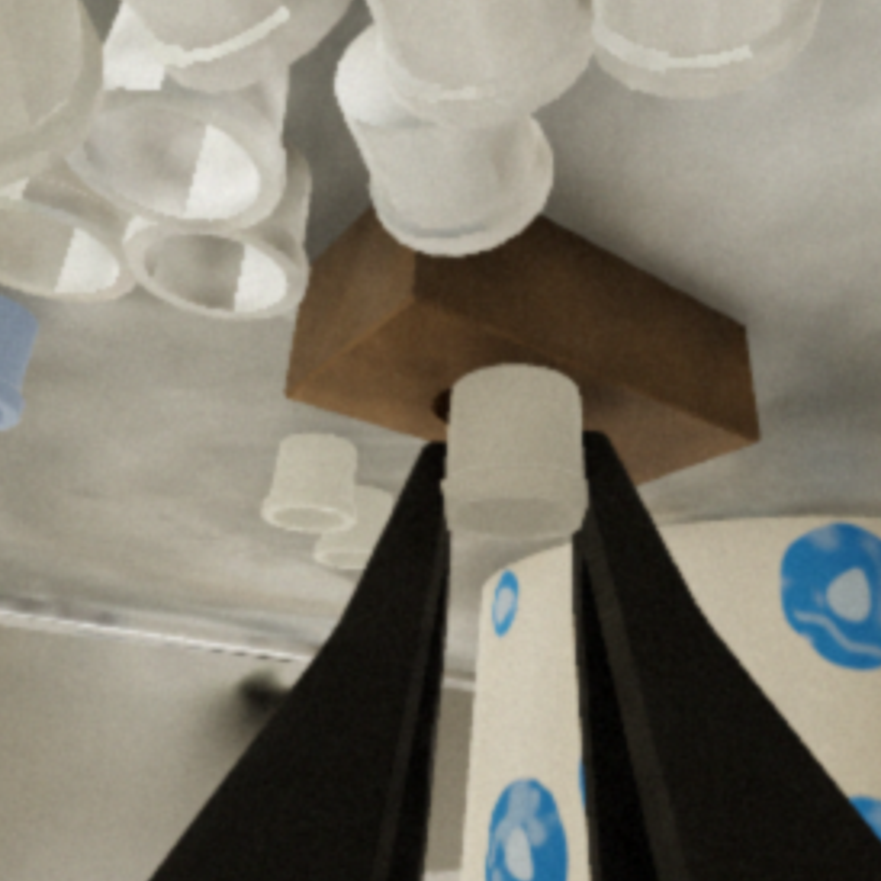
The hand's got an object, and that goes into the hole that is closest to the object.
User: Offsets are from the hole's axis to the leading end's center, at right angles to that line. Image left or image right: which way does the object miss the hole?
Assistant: Image right

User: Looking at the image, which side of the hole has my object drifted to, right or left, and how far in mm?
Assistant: Right, 2.6 mm

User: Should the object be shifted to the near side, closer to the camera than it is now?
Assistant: No
